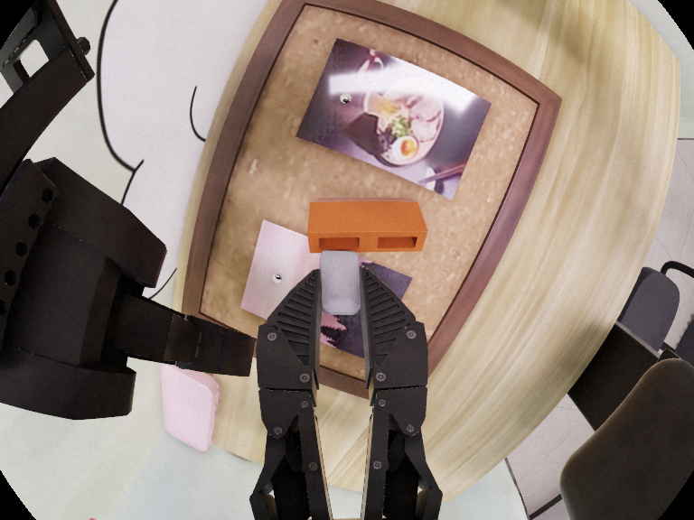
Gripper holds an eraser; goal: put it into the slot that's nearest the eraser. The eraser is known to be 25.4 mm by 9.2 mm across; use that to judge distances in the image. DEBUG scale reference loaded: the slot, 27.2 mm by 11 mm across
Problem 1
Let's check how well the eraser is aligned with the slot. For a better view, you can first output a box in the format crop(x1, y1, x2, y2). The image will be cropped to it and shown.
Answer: crop(260, 210, 390, 340)
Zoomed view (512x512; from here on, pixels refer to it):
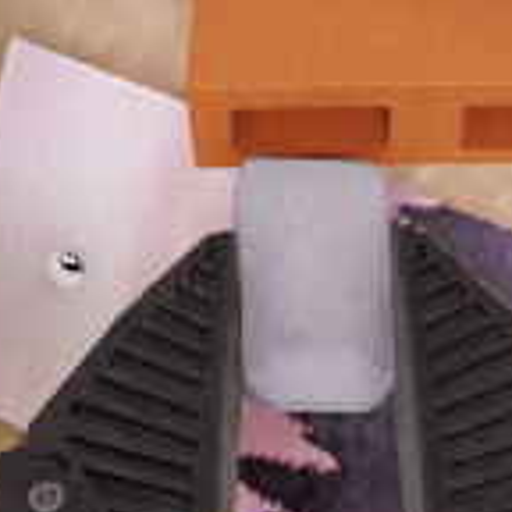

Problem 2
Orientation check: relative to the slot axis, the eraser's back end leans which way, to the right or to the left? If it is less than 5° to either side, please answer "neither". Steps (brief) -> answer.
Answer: Leading end at [308, 171]
30 mm back along its center line: [315, 328]
If it were straight, that would be at [311, 316]
The difference has a component of 4.3 px to the right
At about 6.38 px/mm, that's 4.3 / 6.38 = 0.7 mm
Its back end leans asin(0.7 / 30) = 1° that way, so its leading end points to the left
Final answer: neither

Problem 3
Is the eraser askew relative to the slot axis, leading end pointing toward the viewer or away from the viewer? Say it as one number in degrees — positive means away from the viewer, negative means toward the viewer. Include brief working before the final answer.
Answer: Leading end at [308, 171]
30 mm back along its center line: [315, 328]
If it were straight, that would be at [311, 316]
The difference has a component of 14.5 px away from the viewer
At about 3.56 px/mm, that's 14.5 / 3.56 = 4.1 mm
Its back end leans asin(4.1 / 30) = 8° that way, so its leading end points toward the viewer
Final answer: -8

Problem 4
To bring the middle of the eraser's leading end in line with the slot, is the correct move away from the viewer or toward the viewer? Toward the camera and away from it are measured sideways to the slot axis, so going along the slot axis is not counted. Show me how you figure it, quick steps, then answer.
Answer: Leading end at [308, 171], slot at [310, 130]
Gap along the axis ≈ 4.1 mm
Pushed straight in, it lands at [308, 154]
Its miss has a component of 24.3 px away from the viewer
Scale that way ≈ 3.98 px/mm
Offset = 24.3 / 3.98 = 6.1 mm
Final answer: toward

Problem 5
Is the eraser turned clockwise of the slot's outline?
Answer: Yes.

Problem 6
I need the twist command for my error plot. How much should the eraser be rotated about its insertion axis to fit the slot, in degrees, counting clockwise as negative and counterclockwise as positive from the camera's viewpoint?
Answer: 8°

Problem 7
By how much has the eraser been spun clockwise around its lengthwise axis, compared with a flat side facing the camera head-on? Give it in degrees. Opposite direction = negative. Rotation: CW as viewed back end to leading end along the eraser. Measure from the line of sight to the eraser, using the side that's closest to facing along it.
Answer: 9

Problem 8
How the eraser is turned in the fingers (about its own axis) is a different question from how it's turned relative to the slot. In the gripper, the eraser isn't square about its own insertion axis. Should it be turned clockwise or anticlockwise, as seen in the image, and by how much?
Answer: anticlockwise, 8°
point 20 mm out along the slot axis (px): [311, 220]
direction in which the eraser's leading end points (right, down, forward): [-0.05, -0.84, 0.54]
